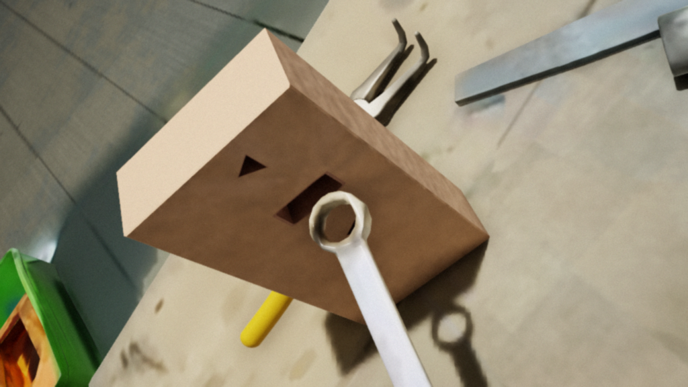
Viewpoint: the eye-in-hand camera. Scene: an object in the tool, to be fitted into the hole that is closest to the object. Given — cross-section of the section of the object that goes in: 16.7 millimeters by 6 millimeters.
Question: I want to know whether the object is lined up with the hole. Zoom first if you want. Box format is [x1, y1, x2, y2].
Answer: [200, 57, 530, 387]
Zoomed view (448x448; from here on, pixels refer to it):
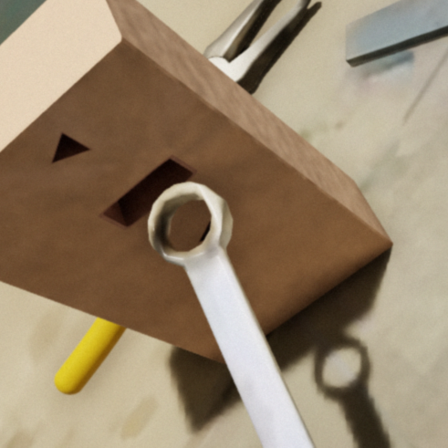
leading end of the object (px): (174, 190)
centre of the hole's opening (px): (148, 193)
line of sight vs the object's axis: 67°
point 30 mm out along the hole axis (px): (193, 309)
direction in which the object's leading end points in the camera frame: [-0.39, -0.84, 0.38]
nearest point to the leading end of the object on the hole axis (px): (153, 206)
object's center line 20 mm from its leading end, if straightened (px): (207, 266)
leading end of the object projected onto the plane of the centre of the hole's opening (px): (169, 178)
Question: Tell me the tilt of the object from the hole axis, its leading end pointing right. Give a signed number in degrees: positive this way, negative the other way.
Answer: -1
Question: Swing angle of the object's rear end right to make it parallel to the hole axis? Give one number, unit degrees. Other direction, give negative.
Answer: -1
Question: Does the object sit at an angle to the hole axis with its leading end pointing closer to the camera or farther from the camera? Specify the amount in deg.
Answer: 16° closer
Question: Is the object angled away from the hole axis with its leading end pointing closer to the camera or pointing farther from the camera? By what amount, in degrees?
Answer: 16° closer
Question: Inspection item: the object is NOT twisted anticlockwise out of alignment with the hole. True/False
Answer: True
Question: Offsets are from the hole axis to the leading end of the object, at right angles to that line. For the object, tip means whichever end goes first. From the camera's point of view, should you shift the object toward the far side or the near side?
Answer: The far side
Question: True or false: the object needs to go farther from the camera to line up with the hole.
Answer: True
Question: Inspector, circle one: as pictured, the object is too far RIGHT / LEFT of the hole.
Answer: Right
